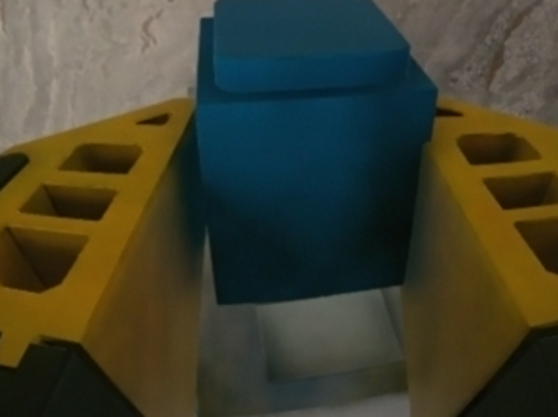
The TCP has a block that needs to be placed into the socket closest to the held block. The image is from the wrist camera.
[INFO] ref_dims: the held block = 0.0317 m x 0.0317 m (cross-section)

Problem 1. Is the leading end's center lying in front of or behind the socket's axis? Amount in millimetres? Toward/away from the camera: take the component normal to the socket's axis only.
behind, 0.3 mm
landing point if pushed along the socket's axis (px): [299, 298]
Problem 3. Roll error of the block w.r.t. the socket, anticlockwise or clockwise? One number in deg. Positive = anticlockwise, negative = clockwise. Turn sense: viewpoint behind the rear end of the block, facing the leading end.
-1
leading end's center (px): [299, 235]
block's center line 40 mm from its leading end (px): [302, 37]
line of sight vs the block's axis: 47°
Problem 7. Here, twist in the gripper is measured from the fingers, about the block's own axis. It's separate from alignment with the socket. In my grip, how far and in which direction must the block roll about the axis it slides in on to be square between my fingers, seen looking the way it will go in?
8° clockwise
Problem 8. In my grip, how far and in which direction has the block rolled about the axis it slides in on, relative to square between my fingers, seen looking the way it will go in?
8° counterclockwise
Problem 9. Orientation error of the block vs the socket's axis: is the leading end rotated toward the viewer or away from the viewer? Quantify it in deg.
toward, 8°
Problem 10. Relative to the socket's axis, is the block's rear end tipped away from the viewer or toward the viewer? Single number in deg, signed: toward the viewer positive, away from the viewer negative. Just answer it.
-8
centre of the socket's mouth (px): [336, 301]
